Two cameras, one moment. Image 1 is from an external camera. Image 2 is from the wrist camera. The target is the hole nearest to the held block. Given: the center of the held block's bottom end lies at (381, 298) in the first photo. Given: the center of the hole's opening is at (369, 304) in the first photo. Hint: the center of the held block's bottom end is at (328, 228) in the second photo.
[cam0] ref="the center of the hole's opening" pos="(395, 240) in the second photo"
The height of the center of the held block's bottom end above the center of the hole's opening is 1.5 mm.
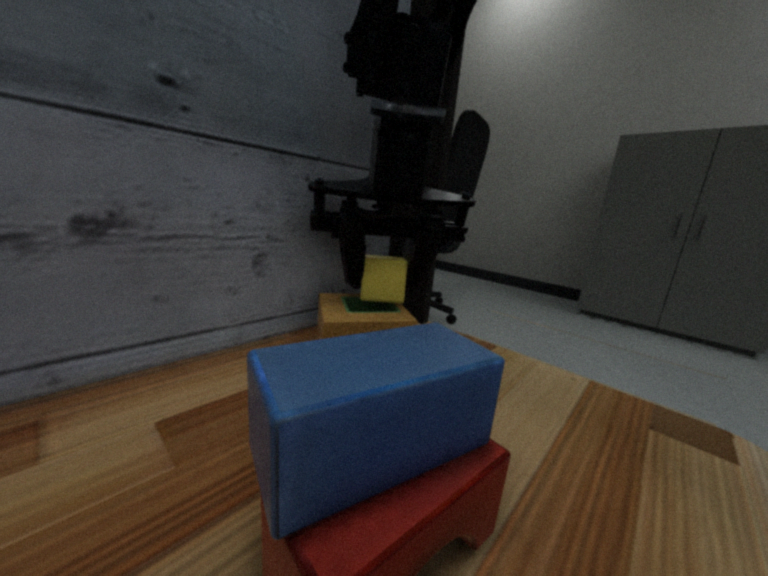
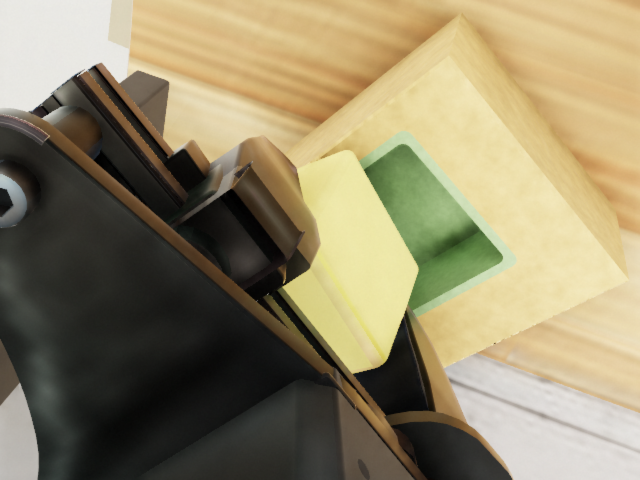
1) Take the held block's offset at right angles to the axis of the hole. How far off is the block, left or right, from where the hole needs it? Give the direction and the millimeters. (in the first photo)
8 mm right
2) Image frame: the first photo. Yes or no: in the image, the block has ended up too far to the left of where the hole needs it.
No
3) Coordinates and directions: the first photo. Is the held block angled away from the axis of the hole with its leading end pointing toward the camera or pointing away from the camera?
Toward
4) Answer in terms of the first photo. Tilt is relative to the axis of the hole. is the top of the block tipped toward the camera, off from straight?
no
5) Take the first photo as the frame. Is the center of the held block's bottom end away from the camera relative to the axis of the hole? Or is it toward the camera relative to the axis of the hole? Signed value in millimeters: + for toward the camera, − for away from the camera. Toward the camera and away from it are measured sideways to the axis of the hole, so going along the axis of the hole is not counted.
-11
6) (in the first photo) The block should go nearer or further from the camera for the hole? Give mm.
Nearer, 11 mm.
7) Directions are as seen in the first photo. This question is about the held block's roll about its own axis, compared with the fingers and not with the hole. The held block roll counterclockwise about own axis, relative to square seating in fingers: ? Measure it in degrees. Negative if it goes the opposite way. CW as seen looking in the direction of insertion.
-6.2
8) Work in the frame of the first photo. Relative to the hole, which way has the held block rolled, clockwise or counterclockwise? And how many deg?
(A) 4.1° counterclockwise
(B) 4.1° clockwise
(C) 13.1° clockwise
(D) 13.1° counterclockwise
C
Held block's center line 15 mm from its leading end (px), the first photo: (383, 277)
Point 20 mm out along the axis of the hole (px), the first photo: (371, 275)
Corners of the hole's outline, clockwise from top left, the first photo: (343, 297), (386, 297), (398, 311), (349, 311)
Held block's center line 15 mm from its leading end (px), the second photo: (305, 271)
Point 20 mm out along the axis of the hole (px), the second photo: (378, 298)
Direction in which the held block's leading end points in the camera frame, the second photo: [0.31, -0.56, 0.77]
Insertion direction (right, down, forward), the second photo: [0.25, -0.53, 0.81]
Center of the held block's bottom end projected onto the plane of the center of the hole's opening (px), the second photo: (330, 224)
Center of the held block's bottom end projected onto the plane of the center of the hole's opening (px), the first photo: (381, 300)
